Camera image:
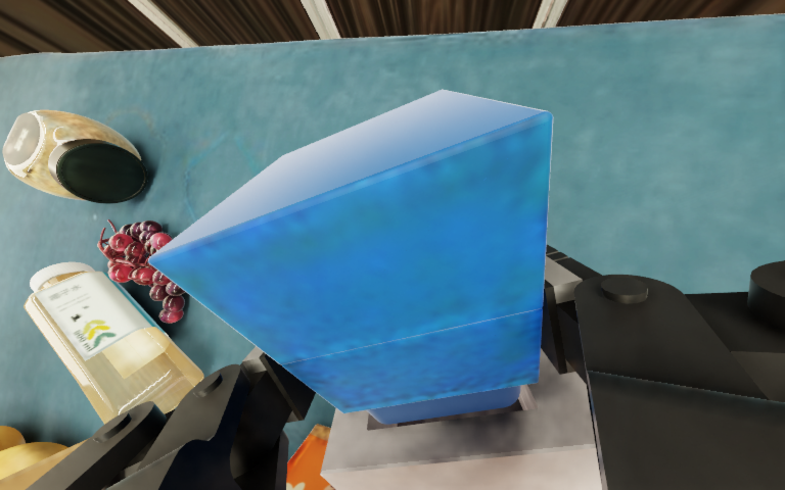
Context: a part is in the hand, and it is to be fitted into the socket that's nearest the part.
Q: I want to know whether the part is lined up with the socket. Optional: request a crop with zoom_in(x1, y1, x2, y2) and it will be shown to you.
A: zoom_in(180, 0, 670, 490)
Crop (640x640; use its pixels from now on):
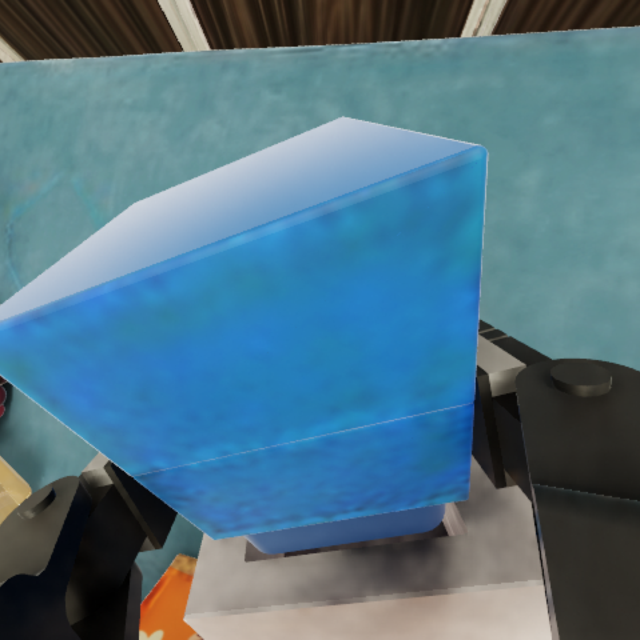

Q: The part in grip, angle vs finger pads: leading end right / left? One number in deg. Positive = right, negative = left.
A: -0.9

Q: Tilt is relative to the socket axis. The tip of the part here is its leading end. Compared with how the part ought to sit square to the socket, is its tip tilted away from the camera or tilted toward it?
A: Away from the camera

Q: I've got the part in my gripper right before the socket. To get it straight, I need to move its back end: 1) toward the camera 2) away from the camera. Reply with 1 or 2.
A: 2

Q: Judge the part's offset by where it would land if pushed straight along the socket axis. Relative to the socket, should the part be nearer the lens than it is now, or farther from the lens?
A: Farther

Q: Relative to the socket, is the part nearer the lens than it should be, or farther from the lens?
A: Nearer

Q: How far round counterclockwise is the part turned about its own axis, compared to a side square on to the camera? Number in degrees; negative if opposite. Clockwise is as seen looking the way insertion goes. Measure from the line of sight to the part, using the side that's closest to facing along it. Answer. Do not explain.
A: -13.2

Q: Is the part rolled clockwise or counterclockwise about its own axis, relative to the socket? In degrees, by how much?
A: counterclockwise, 0.7 degrees

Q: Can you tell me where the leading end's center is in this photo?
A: (329, 447)

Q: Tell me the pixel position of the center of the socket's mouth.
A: (335, 456)

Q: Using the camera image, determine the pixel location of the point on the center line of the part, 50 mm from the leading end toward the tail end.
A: (287, 353)

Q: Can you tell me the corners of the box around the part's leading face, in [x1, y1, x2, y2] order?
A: [248, 368, 457, 559]

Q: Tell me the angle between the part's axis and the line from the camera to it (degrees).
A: 30.6 degrees

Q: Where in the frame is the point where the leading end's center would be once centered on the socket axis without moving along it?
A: (330, 444)

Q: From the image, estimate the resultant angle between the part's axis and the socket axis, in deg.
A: 10.1 degrees
